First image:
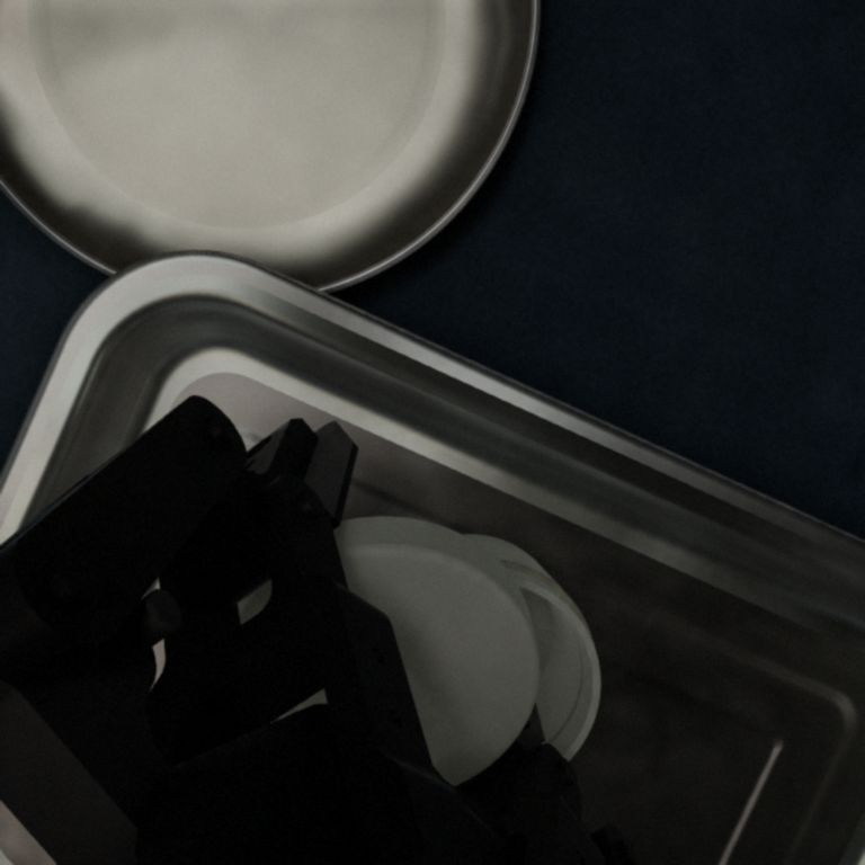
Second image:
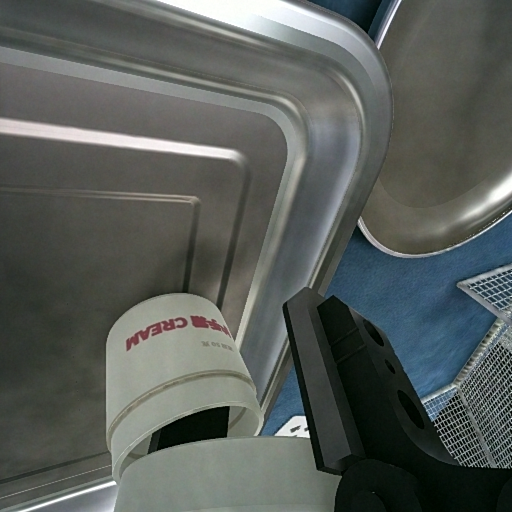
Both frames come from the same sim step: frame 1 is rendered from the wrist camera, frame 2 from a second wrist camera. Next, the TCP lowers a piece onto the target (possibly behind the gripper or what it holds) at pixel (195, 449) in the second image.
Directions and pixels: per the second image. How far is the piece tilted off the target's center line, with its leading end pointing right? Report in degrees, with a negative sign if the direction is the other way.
+20
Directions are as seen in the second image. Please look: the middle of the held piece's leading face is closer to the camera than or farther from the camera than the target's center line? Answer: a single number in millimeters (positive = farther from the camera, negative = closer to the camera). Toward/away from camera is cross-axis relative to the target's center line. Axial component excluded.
-22.9
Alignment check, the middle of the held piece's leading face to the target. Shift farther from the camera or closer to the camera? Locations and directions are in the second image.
farther
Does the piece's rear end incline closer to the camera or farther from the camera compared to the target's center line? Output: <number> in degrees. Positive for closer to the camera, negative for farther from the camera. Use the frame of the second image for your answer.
-4
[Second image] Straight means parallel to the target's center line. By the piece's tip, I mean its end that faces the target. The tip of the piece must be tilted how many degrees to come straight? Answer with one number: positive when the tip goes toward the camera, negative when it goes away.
-4°
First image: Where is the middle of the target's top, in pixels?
(488, 686)
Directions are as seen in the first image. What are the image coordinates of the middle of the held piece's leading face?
(381, 647)
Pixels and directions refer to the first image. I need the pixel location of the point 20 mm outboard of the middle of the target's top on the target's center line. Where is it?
(500, 724)
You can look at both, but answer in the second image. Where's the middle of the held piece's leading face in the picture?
(250, 478)
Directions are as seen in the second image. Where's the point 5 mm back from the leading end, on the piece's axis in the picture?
(250, 507)
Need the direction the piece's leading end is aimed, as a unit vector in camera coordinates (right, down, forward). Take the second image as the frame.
[-0.04, -0.67, 0.74]
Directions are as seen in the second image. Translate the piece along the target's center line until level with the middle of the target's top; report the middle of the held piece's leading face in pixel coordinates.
(222, 397)
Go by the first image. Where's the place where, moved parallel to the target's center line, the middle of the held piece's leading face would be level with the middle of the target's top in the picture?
(382, 617)
